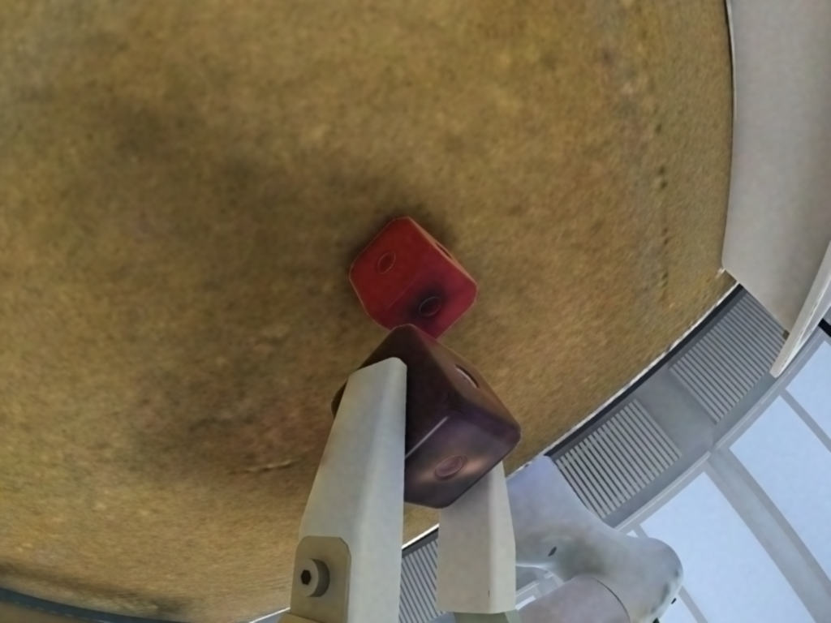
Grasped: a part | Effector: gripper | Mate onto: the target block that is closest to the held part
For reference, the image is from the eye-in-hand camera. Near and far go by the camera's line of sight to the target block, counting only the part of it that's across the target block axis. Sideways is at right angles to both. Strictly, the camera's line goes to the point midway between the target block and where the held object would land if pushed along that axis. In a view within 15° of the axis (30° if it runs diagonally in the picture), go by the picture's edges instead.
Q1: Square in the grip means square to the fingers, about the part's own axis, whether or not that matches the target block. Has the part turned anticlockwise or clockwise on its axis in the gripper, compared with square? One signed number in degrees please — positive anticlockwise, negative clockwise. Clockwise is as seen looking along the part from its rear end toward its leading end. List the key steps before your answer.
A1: Across its leading end, its midline runs from x=366, y=417 to x=439, y=340
Square in the fingers, that would run from x=366, y=417 to x=439, y=341
So it's rolled about 1° anticlockwise
Final answer: 1

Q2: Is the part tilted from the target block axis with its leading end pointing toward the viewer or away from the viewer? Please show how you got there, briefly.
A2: If it were straight, the part would be seen about 54° from end-on
It's seen about 46° from end-on
Its rear end leans 54 - 46 = 8° toward the viewer, so its leading end points away from the viewer
Final answer: Away

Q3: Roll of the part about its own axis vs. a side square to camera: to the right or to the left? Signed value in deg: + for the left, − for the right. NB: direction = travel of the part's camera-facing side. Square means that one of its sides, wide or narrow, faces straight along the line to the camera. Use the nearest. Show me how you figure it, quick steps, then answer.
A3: Across its leading end, its midline runs from x=366, y=417 to x=439, y=340
Square to the camera, that would run from x=352, y=406 to x=450, y=354
So it's rolled about 25° to the left
Final answer: 25

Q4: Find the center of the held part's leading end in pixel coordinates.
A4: x=401, y=380

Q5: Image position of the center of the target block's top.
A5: x=431, y=307

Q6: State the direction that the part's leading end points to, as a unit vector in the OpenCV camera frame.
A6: [-0.37, -0.52, 0.77]

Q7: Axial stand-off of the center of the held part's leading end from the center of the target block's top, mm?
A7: 23.5 mm

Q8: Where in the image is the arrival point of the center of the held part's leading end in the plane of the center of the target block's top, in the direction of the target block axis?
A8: x=376, y=332

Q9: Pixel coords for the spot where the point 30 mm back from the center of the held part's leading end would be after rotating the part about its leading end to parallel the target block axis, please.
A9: x=443, y=458
